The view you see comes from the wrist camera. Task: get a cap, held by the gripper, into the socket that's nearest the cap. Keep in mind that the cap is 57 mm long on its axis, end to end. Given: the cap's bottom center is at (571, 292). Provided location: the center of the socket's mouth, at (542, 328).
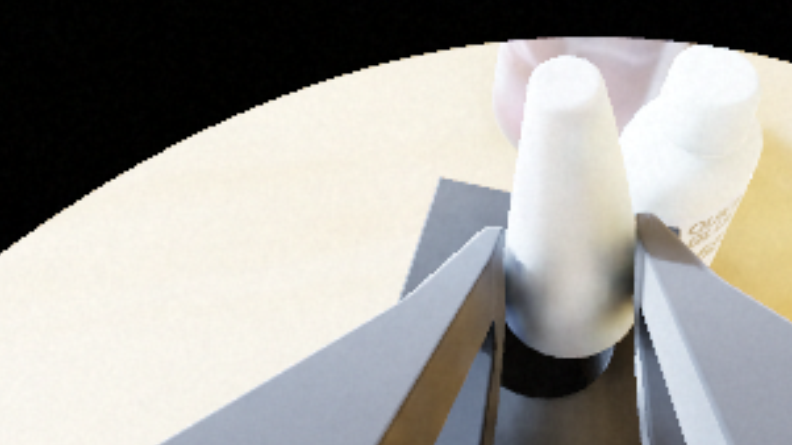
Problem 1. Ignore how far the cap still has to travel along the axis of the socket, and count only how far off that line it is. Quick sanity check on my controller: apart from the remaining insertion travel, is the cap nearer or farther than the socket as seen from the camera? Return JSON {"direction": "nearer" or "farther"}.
{"direction": "farther"}

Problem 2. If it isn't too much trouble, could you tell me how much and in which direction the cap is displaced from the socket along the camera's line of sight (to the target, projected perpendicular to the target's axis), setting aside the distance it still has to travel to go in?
5.5 mm away from the camera

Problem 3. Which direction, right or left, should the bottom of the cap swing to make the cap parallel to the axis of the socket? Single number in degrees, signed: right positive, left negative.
-8

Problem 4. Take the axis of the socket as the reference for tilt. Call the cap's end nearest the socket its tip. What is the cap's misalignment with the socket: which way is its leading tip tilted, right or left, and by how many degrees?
Right, 8 degrees

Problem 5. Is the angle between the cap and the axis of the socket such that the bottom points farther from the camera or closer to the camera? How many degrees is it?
8° farther

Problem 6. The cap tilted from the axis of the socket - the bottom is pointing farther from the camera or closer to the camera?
farther

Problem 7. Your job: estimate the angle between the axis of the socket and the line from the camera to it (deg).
30

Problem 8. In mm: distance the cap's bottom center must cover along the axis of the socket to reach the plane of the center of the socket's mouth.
3.6 mm

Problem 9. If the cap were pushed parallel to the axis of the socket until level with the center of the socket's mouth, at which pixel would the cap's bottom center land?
(567, 304)

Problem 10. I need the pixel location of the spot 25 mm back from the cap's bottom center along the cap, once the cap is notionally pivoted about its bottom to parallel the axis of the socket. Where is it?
(599, 201)
